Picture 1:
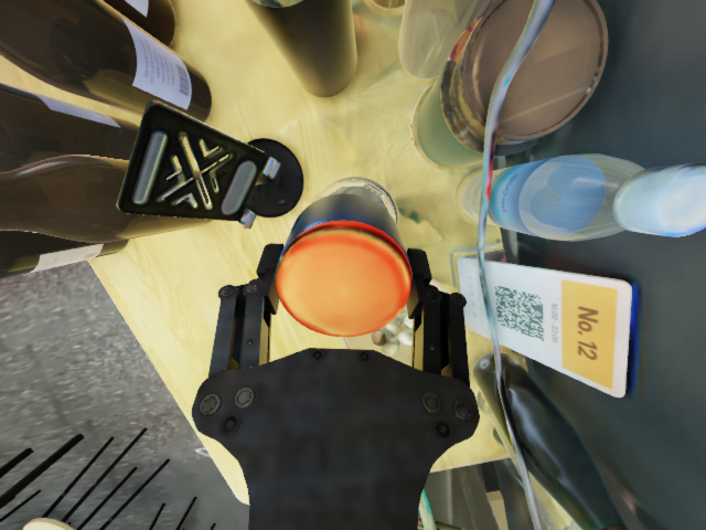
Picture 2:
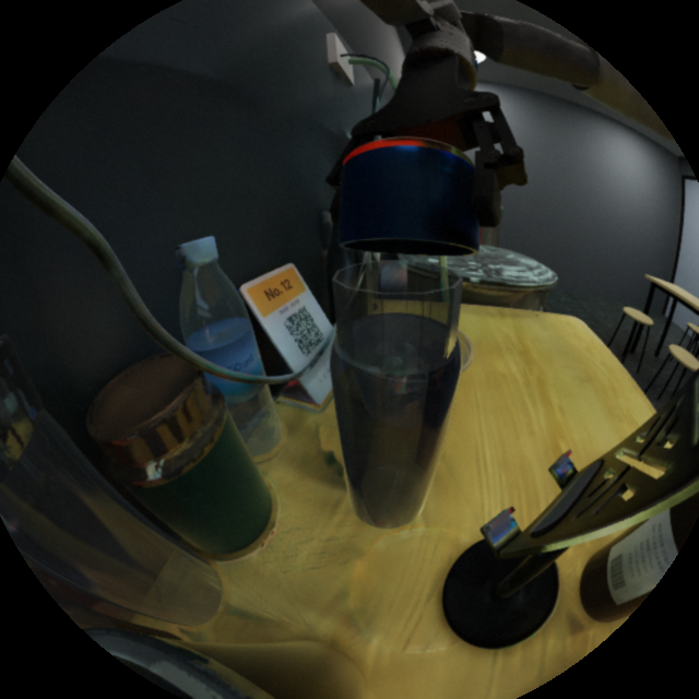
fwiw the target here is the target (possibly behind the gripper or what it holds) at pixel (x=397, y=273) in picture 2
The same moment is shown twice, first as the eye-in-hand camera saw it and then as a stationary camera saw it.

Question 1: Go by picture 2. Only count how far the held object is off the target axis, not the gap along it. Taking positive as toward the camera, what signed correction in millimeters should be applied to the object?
+8 mm
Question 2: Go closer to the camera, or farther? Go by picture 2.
Closer.
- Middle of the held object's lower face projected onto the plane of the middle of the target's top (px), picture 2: [408, 269]
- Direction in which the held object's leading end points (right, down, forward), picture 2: [-0.02, 0.96, 0.27]
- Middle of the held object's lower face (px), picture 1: [345, 247]
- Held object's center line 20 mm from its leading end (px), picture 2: [409, 206]
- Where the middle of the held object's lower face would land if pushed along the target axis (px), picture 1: [347, 244]
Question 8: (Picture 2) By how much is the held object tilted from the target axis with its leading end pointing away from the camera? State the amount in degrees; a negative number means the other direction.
-16
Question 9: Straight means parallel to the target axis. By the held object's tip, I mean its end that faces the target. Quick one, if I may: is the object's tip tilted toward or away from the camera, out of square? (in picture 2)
Toward
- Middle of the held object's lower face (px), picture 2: [408, 248]
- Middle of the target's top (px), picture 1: [349, 229]
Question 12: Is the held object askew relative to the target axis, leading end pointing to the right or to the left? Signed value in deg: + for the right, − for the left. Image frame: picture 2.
-2
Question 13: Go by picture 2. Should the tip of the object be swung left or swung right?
It should be swung right.
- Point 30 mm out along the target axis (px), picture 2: [396, 204]
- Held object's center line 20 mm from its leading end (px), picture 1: [345, 265]
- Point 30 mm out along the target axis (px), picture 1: [344, 238]
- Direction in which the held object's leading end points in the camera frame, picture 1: [-0.01, -0.51, 0.86]
